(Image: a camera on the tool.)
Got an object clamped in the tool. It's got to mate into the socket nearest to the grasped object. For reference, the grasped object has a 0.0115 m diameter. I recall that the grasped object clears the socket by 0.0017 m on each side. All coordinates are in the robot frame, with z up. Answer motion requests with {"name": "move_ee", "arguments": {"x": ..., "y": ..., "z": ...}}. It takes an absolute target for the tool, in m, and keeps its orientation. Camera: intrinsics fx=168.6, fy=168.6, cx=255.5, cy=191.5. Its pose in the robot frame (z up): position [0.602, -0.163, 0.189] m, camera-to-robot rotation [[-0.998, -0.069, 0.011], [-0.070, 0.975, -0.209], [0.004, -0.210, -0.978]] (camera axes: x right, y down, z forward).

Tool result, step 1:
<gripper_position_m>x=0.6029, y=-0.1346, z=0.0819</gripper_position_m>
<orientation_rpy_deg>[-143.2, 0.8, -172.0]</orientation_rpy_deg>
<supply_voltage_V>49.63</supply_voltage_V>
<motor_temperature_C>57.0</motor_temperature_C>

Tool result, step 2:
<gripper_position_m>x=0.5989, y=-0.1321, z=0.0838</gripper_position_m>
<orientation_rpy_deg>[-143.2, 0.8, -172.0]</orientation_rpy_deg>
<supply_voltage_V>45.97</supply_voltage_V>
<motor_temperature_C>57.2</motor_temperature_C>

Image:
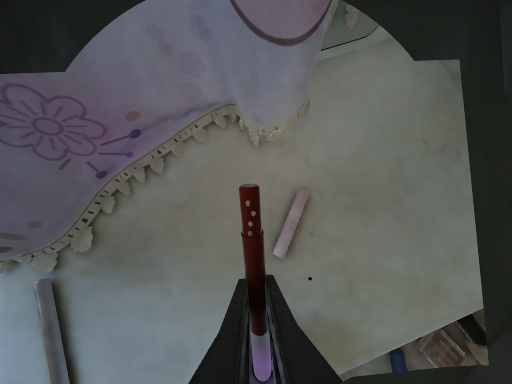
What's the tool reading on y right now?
-0.1321 m

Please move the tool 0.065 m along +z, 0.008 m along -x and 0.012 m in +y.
{"name": "move_ee", "arguments": {"x": 0.5909, "y": -0.1201, "z": 0.1488}}

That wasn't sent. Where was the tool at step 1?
x=0.6029, y=-0.1346, z=0.0819
